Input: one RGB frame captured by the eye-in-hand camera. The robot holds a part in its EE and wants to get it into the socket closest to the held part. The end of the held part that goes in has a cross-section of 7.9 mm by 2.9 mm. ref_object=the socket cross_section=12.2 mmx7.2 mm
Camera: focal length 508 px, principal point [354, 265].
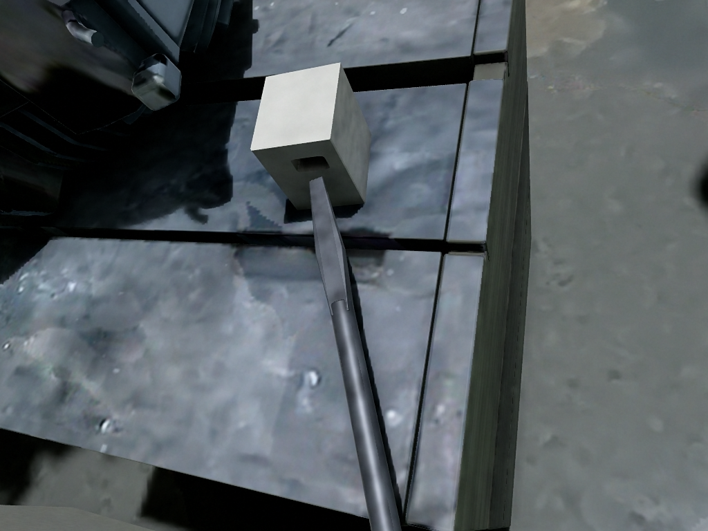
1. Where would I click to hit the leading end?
[315, 179]

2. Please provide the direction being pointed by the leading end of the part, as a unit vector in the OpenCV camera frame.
[-0.19, -0.84, 0.50]

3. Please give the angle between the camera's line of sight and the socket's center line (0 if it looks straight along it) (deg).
54.3°

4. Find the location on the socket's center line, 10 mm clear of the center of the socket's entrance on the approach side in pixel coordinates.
[306, 189]

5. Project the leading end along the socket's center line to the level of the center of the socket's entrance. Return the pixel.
[317, 169]

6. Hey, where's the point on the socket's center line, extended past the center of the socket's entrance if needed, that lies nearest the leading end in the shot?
[308, 174]

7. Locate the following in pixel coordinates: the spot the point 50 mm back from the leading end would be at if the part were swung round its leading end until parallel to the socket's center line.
[295, 318]

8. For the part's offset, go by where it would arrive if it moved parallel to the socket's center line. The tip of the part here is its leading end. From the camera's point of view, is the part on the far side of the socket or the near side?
The far side

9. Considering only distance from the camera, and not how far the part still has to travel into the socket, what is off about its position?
It is too far from the camera

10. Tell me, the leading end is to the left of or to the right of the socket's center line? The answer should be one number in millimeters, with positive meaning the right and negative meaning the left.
3

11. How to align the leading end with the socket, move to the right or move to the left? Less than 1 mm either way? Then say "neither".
Left

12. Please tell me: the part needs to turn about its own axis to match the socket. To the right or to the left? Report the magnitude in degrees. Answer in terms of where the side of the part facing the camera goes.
Right, 1.9°

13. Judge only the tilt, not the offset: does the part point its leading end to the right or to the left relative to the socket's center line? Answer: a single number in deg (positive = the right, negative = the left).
-14.9

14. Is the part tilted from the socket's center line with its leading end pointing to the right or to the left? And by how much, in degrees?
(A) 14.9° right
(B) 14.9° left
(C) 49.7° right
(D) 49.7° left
B

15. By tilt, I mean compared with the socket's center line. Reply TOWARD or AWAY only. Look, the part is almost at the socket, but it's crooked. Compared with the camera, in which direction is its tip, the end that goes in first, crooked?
AWAY

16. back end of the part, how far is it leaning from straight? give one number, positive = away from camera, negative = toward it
-8.2°
